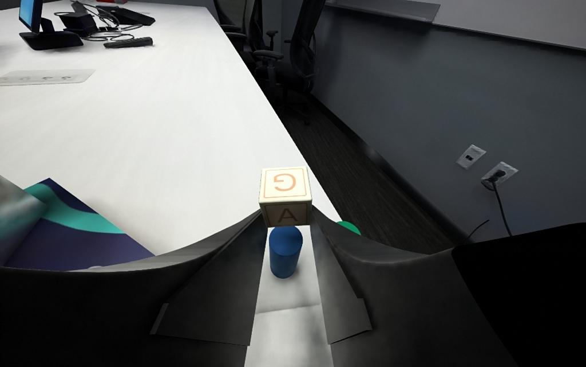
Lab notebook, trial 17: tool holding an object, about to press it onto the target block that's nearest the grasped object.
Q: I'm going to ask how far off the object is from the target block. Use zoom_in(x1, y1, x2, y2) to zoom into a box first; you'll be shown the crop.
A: zoom_in(240, 160, 370, 290)
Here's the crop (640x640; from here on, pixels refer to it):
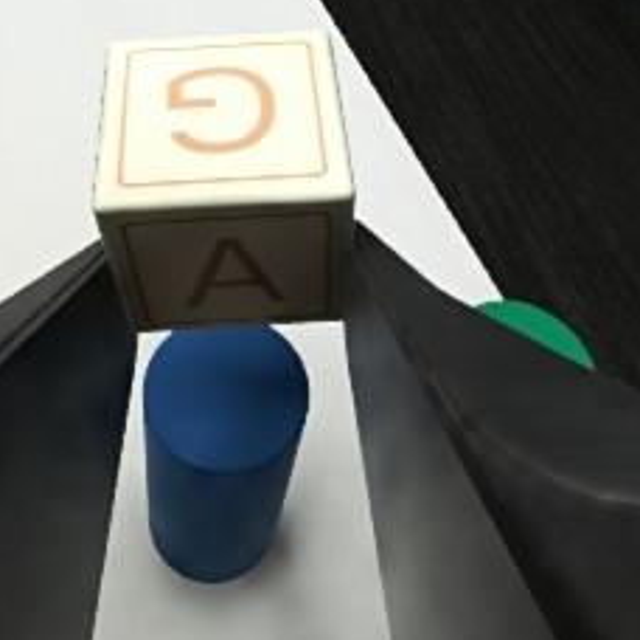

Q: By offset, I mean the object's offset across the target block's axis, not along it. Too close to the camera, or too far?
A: Too far.

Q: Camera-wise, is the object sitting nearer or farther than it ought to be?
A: farther

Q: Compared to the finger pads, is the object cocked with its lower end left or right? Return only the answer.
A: left

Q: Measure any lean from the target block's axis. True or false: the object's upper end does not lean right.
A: true

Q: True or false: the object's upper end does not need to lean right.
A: false
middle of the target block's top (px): (226, 387)
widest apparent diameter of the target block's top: 169 px
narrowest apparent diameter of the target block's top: 159 px
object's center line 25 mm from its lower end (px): (228, 131)
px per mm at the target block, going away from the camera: 5.6
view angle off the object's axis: 34 degrees
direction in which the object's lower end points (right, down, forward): [0.02, 0.67, 0.74]
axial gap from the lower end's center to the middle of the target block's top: 32.9 mm
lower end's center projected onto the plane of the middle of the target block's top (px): (225, 353)
